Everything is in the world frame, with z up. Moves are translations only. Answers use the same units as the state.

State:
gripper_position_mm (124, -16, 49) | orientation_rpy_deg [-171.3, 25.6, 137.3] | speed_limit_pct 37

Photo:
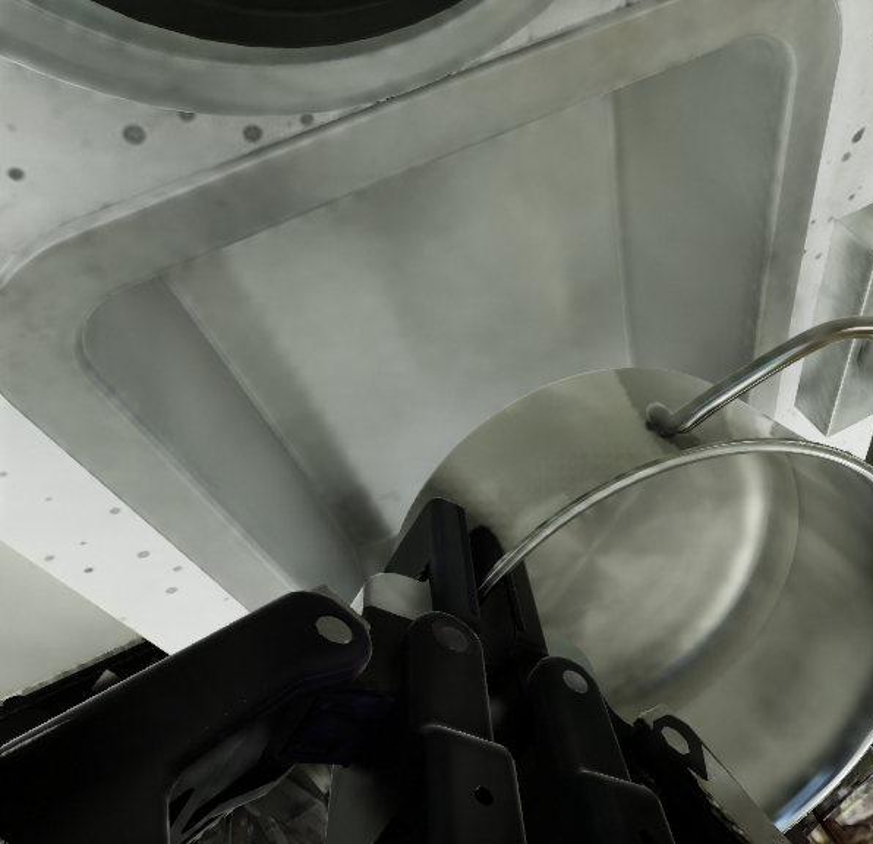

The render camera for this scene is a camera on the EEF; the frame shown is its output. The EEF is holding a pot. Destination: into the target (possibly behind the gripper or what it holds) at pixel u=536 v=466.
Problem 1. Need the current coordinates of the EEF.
(124, -16, 49)
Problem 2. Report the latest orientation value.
[-171.3, 25.6, 137.3]
